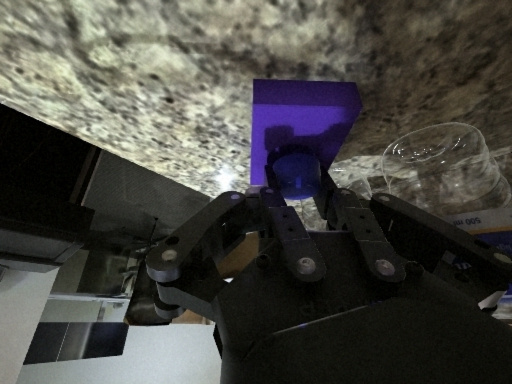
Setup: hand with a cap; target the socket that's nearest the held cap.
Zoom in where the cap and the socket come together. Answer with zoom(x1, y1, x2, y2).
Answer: zoom(230, 110, 350, 230)
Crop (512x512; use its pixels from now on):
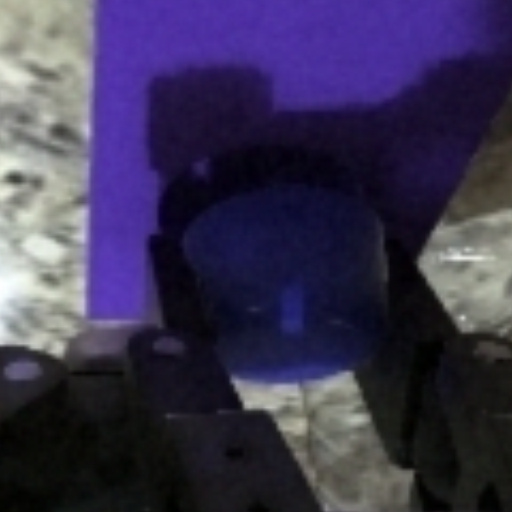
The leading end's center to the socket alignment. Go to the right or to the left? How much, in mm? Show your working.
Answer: Leading end at (280, 239), socket at (258, 211)
Gap along the axis ≈ 4.6 mm
Pushed straight in, it lands at (278, 215)
Its miss has a component of 19.1 px to the right
Scale that way ≈ 6.3 px/mm
Offset = 19.1 / 6.3 = 3.0 mm
Answer: left, 3.0 mm
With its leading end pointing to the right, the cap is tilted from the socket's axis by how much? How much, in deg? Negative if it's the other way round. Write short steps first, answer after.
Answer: Leading end at (280, 239)
20 mm back along its center line: (289, 353)
If it were straight, that would be at (291, 349)
The difference has a component of 2.7 px to the left
At about 6.74 px/mm, that's 2.7 / 6.74 = 0.4 mm
Its back end leans asin(0.4 / 20) = 1° that way, so its leading end points to the right
Answer: +1
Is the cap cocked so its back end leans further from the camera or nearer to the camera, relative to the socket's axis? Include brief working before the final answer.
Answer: If it were straight, the cap would be seen about 56° from end-on
It's seen about 59° from end-on
Its back end leans 59 - 56 = 3° further from the camera, so its leading end points nearer to the camera
Answer: further
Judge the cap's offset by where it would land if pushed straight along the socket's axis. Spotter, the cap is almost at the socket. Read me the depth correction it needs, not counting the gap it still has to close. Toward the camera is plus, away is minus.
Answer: +1.8 mm
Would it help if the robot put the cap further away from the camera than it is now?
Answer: No
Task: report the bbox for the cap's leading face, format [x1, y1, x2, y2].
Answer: [183, 183, 381, 285]
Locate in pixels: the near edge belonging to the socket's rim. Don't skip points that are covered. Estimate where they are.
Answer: (251, 146)
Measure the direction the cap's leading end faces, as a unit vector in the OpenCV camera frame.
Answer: [0.00, -0.91, 0.42]
